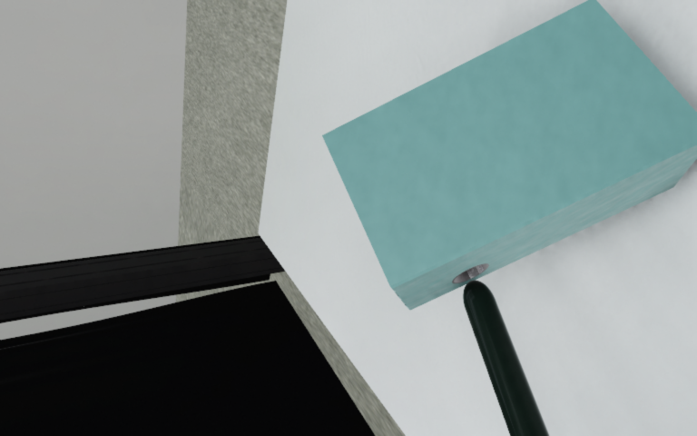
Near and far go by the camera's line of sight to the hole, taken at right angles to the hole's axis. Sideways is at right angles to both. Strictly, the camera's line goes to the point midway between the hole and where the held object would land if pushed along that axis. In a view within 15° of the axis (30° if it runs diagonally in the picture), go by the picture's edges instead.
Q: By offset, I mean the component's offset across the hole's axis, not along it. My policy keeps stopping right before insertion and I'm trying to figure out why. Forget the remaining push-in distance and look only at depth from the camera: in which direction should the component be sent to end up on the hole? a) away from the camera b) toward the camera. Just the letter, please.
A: b
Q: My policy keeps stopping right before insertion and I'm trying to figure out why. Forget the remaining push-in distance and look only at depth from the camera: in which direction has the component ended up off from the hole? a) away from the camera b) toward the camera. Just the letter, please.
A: a
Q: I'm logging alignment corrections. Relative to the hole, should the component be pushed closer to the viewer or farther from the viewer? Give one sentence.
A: It should be pushed closer to the viewer.
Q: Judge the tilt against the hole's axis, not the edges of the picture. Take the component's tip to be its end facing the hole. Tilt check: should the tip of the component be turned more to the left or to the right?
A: left
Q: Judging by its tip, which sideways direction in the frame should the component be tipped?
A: Left
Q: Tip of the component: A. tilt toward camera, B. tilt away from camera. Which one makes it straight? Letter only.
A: A
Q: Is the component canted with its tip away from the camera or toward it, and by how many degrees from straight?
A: Tip away from the camera, 12°
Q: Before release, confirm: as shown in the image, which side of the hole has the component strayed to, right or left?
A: Left
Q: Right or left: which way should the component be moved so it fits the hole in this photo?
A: right
